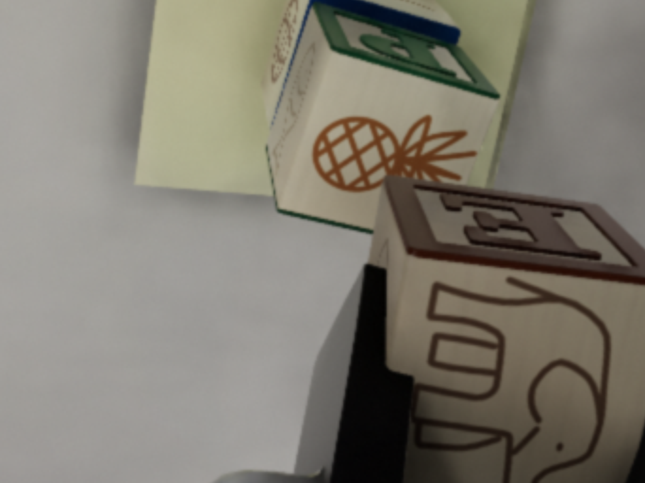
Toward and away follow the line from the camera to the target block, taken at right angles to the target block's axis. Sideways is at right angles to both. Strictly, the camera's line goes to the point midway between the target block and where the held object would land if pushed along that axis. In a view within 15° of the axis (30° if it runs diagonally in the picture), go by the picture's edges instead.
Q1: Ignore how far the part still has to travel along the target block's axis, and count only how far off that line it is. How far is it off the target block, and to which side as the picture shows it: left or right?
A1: 2 mm to the right
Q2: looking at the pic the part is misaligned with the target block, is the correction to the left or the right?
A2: to the left
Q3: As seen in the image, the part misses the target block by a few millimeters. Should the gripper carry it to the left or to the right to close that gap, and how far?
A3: To the left, 2 mm
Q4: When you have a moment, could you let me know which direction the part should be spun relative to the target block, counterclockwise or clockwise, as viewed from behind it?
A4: Clockwise
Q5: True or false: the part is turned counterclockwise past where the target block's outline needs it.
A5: True
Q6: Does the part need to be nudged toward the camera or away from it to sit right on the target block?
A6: Toward it
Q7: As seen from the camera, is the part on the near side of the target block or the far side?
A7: far
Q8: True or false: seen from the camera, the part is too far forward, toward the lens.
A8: False
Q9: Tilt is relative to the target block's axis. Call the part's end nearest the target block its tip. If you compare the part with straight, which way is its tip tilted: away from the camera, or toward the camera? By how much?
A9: Away from the camera, 10.1 degrees
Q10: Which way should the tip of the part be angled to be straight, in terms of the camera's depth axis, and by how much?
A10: Toward the camera, 10.1°
